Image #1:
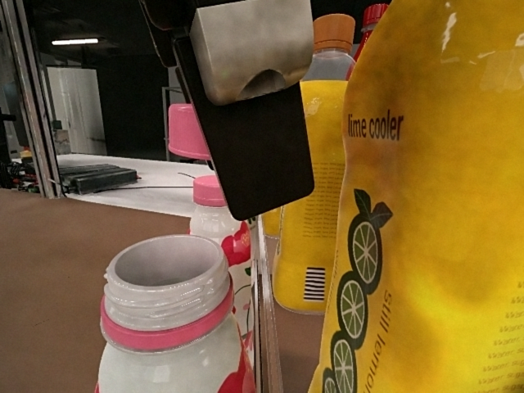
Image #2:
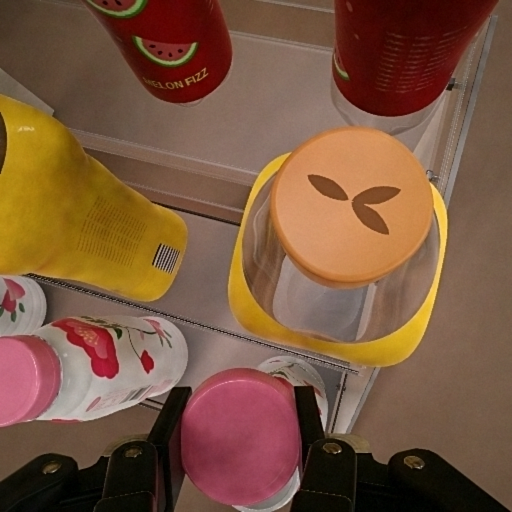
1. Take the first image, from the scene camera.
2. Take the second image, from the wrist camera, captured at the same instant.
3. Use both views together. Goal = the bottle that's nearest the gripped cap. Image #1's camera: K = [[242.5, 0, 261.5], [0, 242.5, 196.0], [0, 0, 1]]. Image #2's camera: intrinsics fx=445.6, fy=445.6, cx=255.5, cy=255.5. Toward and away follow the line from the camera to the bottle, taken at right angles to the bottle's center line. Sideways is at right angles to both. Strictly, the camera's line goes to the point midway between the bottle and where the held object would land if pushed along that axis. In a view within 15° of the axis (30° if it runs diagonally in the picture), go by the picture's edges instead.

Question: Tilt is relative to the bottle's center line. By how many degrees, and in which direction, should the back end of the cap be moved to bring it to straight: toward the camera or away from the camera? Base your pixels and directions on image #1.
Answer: 6°, away from the camera

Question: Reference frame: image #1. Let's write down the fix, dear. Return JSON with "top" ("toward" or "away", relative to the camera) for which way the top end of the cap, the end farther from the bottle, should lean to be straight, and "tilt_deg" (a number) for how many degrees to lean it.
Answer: {"top": "away", "tilt_deg": 6}

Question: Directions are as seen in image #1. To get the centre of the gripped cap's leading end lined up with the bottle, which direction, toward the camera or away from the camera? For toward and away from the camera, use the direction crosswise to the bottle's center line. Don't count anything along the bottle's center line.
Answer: toward

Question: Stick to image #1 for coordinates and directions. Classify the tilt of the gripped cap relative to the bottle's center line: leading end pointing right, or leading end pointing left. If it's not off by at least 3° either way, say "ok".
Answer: ok

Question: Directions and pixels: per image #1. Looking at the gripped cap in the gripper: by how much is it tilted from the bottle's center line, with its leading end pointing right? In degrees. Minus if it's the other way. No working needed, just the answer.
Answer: 2
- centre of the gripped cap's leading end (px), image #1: (238, 146)
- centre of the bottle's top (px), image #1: (170, 256)
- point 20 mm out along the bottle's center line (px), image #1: (165, 196)
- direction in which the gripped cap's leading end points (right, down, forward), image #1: [-0.02, 0.93, 0.37]
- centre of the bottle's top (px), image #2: (255, 468)
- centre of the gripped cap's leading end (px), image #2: (241, 430)
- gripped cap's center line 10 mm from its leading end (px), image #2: (239, 439)
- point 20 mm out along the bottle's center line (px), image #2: (248, 485)
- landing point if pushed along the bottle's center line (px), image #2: (255, 411)
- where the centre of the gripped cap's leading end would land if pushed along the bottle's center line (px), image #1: (237, 248)
